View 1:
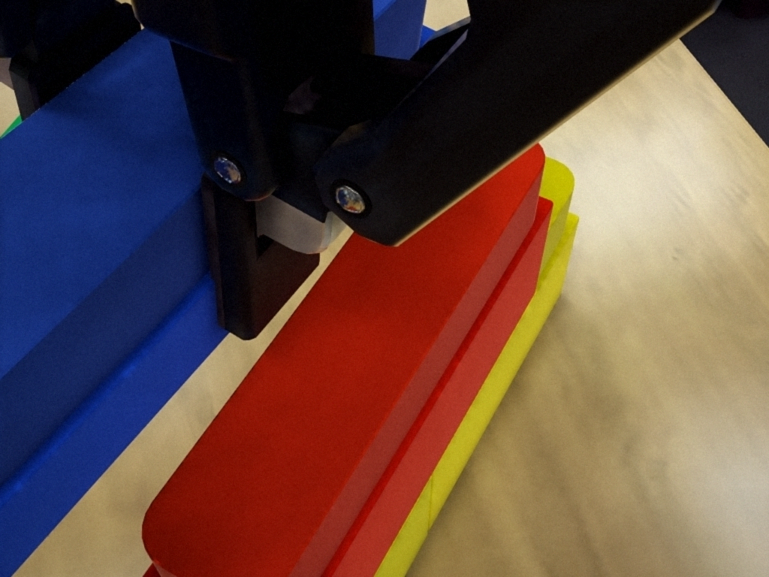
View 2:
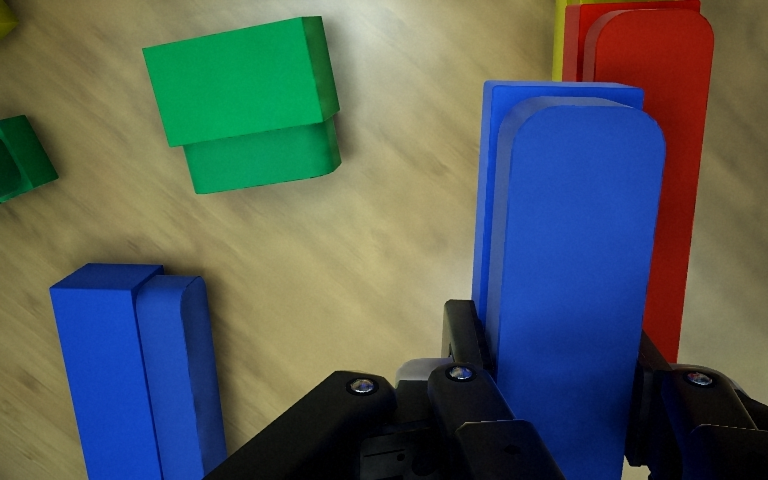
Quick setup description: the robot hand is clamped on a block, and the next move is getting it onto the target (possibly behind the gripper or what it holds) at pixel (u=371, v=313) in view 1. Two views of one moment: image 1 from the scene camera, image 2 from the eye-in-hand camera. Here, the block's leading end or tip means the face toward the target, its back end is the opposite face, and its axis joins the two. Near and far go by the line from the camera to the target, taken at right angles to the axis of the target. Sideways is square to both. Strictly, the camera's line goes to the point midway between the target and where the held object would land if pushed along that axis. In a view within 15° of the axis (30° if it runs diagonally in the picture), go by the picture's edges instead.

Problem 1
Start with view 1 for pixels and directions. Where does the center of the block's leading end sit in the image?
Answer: x=187, y=260
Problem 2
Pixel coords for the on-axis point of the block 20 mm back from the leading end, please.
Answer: x=179, y=188
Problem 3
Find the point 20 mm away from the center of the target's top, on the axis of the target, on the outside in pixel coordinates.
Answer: x=369, y=250
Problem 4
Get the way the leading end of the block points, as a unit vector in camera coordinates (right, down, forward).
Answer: [-0.10, 0.58, 0.81]
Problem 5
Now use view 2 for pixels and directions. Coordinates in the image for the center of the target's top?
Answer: x=636, y=249
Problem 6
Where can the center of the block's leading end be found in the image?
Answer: x=529, y=331
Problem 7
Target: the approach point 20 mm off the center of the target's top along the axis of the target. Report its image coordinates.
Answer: x=653, y=276
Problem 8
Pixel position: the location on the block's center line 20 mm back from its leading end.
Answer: x=543, y=367
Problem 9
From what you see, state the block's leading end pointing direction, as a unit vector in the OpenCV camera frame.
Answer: [0.04, -0.29, 0.96]
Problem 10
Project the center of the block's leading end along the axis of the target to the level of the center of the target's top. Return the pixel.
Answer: x=526, y=303
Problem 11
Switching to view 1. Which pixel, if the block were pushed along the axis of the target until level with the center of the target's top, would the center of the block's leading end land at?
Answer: x=204, y=317
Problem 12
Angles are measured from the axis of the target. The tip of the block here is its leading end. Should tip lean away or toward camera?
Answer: toward
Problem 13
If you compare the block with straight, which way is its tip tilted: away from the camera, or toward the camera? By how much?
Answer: Away from the camera, 2 degrees
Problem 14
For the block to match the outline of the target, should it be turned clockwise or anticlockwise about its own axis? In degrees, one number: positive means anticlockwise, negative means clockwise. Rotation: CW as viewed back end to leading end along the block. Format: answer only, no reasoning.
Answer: +3
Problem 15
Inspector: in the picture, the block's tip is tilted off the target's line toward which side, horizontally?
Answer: Left
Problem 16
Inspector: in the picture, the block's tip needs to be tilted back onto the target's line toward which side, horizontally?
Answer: Right
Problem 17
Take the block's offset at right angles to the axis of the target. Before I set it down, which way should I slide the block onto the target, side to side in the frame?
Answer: Right
